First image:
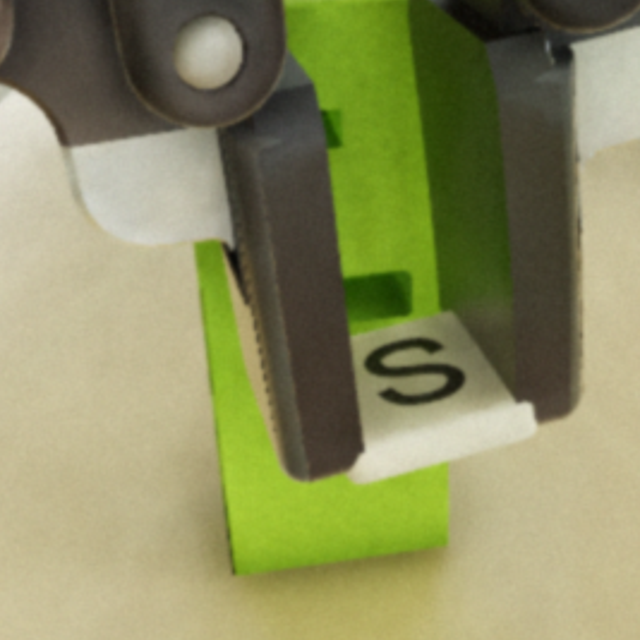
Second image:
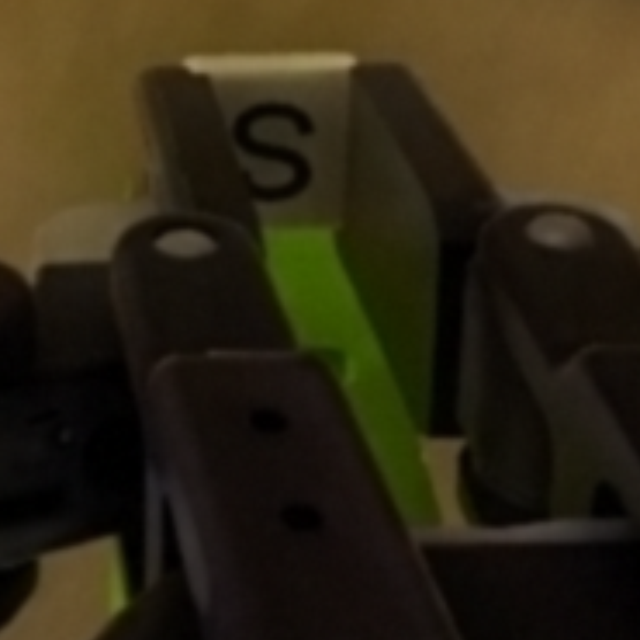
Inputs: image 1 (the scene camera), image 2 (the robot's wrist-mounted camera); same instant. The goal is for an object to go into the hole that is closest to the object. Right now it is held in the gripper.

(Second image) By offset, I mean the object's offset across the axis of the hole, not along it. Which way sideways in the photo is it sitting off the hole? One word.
left
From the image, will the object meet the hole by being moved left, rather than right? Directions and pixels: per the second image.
No
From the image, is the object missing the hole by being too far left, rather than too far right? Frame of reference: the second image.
Yes
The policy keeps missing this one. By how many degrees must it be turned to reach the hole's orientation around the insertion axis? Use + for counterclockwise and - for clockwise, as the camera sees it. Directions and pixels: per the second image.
-6°
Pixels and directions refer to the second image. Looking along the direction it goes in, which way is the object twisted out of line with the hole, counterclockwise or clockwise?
It's twisted 6° counterclockwise out of line.
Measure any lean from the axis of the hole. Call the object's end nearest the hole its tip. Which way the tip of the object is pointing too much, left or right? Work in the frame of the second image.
It points too much to the right.
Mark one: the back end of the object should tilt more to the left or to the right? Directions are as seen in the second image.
right
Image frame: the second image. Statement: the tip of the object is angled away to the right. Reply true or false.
true
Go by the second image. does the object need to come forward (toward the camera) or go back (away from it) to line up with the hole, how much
back, 6.3 mm
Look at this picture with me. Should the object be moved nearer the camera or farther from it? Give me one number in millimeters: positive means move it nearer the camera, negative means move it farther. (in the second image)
-6.3 mm
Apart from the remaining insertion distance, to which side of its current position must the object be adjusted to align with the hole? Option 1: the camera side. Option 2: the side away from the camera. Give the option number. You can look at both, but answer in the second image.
2
